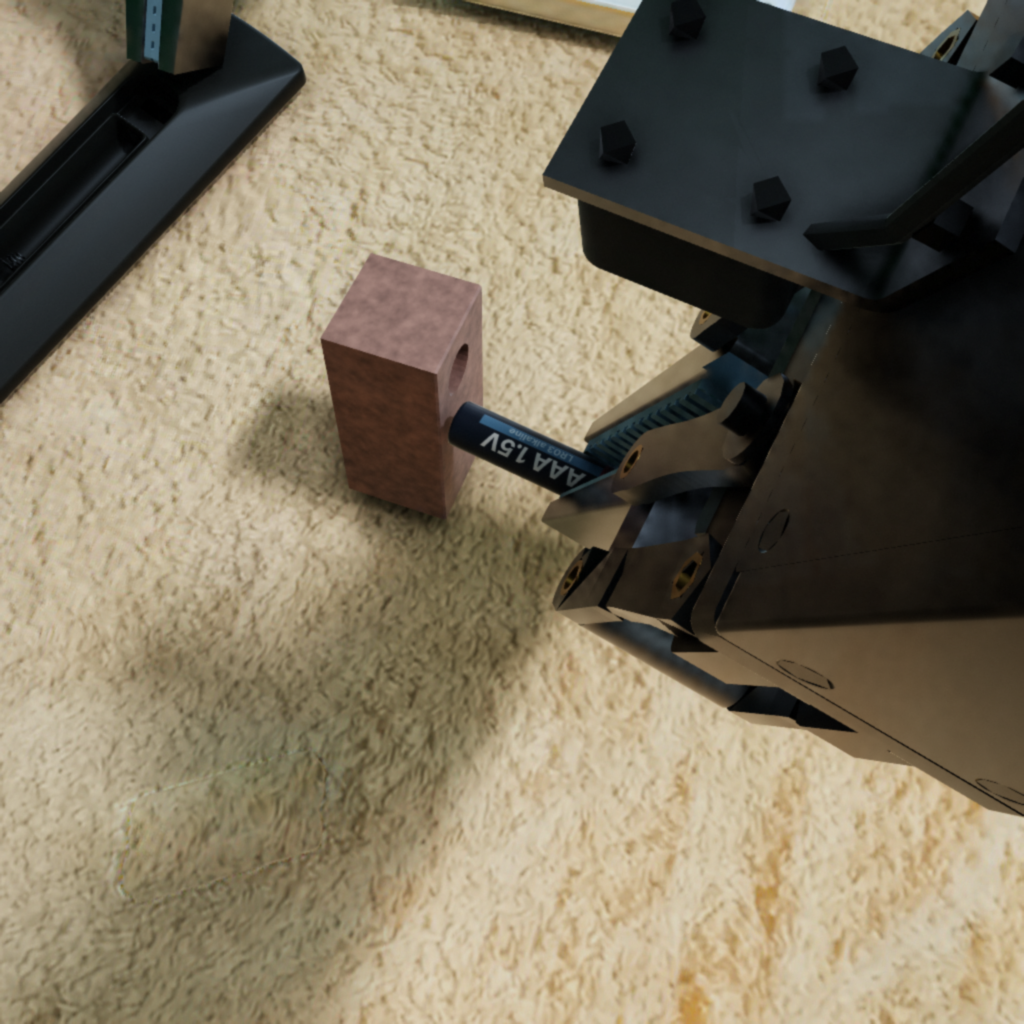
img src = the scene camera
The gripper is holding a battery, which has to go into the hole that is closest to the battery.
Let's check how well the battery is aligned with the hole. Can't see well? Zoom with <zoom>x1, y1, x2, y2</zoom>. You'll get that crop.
<zoom>390, 290, 620, 520</zoom>
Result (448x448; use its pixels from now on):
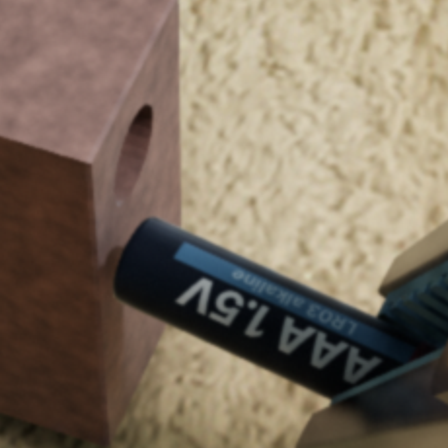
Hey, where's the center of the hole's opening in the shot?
(133, 154)
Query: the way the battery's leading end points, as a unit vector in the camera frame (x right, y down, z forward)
[-0.88, -0.42, 0.20]
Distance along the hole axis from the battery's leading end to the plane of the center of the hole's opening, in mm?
2.9 mm
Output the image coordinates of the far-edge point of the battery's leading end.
(143, 259)
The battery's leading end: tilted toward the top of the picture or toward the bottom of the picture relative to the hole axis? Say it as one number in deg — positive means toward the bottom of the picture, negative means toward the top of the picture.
-7
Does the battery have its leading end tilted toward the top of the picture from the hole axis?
yes
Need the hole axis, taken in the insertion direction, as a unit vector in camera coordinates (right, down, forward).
[-0.94, -0.31, 0.17]
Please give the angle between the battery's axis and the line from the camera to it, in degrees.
74 degrees
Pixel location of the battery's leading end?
(131, 256)
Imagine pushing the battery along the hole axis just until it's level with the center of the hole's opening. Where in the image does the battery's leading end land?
(107, 248)
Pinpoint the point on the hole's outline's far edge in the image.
(145, 159)
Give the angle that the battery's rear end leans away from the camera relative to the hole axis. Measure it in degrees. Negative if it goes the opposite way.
-3
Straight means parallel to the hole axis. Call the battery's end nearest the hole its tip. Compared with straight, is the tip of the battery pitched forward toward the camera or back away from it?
The tip is pitched back away from the camera.
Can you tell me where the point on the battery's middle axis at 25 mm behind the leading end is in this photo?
(332, 348)
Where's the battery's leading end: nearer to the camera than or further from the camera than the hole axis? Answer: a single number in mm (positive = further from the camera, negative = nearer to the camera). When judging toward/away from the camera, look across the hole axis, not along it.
0.9
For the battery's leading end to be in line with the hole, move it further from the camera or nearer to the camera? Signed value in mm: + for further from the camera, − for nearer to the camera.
-0.9
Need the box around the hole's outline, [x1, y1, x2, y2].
[113, 104, 152, 204]
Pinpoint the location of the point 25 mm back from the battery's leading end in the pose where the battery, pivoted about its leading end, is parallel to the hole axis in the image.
(343, 323)
